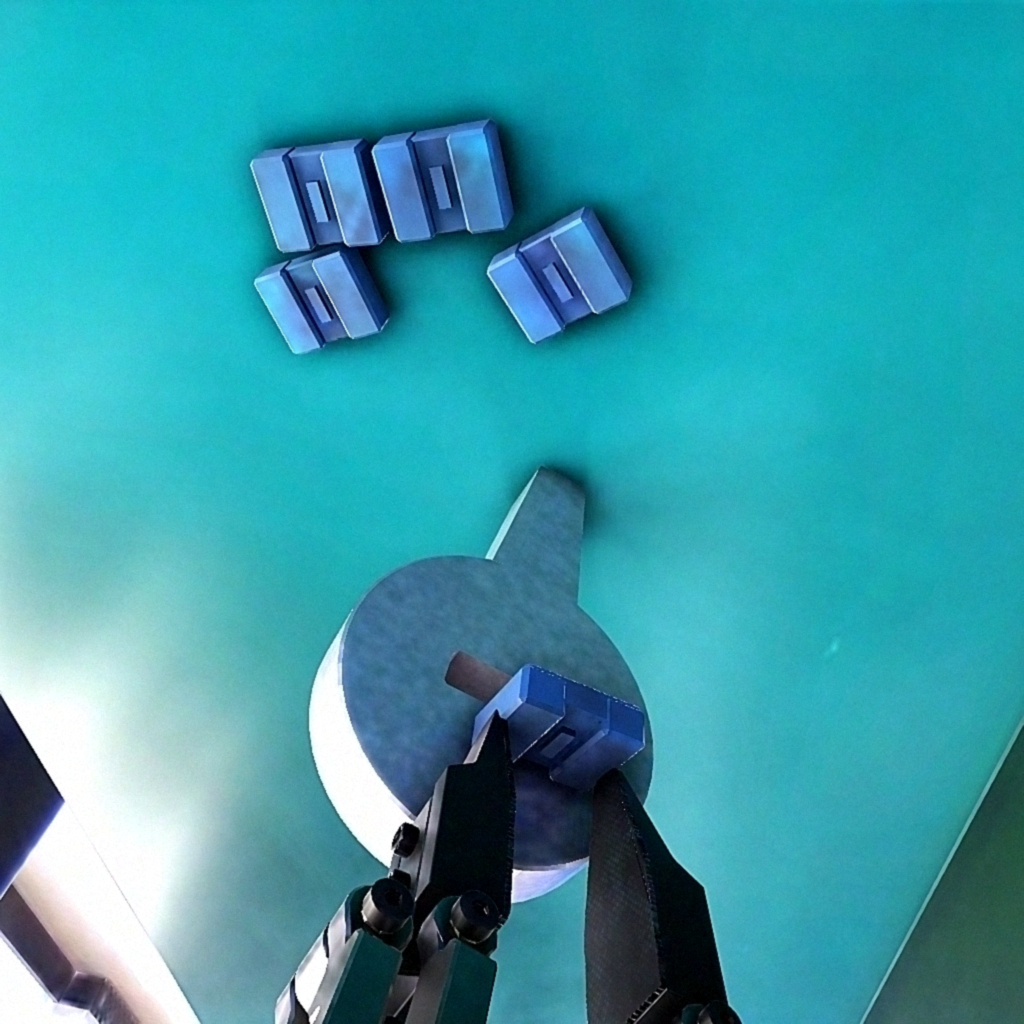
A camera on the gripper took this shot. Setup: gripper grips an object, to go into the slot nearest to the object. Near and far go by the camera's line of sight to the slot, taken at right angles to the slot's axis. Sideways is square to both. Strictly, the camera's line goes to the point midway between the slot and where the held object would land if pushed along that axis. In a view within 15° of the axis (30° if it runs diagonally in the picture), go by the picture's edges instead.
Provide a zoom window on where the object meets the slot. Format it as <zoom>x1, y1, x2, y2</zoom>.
<zoom>410, 600, 790, 980</zoom>
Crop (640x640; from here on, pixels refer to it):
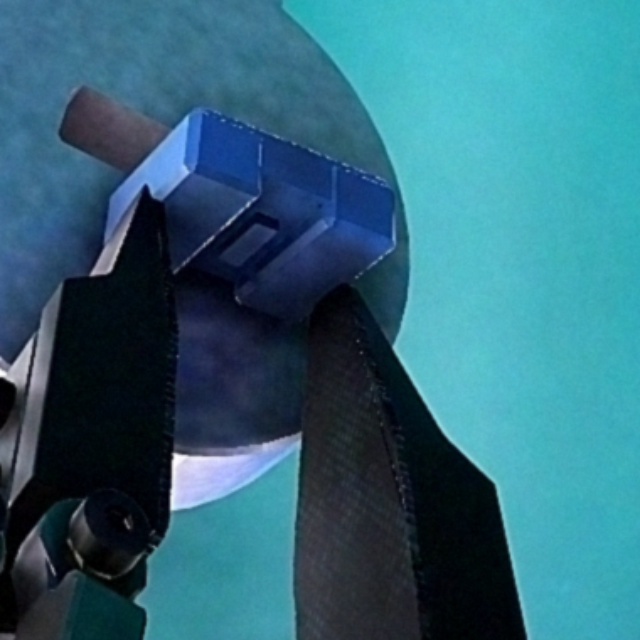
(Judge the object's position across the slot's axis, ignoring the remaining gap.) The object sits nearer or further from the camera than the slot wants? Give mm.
Nearer, 8 mm.
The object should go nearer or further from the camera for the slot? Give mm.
Further, 8 mm.
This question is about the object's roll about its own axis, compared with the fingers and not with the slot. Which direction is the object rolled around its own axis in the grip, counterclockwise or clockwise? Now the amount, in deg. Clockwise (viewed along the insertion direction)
7 degrees counterclockwise
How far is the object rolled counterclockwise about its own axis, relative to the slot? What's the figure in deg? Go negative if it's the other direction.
7
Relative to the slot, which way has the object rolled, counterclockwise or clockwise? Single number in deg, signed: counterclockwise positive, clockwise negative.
7
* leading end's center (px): (203, 259)
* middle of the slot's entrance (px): (162, 157)
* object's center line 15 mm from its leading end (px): (260, 207)
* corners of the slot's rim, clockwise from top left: (75, 80), (263, 175), (251, 235), (55, 138)
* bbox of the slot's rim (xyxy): [55, 80, 263, 235]
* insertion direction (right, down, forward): [-0.45, 0.63, 0.63]
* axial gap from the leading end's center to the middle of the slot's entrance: 0.001 m
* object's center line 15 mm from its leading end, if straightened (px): (258, 205)
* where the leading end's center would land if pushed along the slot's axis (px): (199, 263)
